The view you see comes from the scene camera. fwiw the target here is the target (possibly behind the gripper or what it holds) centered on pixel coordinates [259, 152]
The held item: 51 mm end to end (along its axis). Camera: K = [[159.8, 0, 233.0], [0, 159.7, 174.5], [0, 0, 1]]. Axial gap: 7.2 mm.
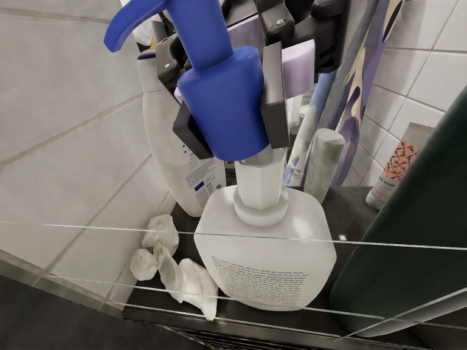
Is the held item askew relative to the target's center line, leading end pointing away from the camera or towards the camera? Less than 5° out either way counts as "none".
away

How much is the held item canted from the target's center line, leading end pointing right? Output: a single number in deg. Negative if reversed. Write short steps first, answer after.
Leading end at (241, 138)
30 mm back along its center line: (215, 67)
If it were straight, that would be at (234, 60)
The difference has a component of 18.7 px left
At about 2.9 px/mm, that's 18.7 / 2.9 = 6.4 mm
Its tail end leans asin(6.4 / 30) = 12° that way, so its leading end points right
So: 12

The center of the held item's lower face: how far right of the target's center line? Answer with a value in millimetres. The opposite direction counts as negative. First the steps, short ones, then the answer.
Leading end at (241, 138), target at (259, 152)
Gap along the axis ≈ 7.2 mm
Pushed straight on, it lands at (242, 152)
Its miss has a component of 16.4 px left
Scale that way ≈ 2.06 px/mm
Offset = 16.4 / 2.06 = 8.0 mm
So: -8.0

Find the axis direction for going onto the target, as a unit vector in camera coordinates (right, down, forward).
[0.11, 0.77, 0.63]

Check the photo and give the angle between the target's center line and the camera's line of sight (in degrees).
58

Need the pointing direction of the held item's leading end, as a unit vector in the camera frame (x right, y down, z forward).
[0.33, 0.65, 0.68]
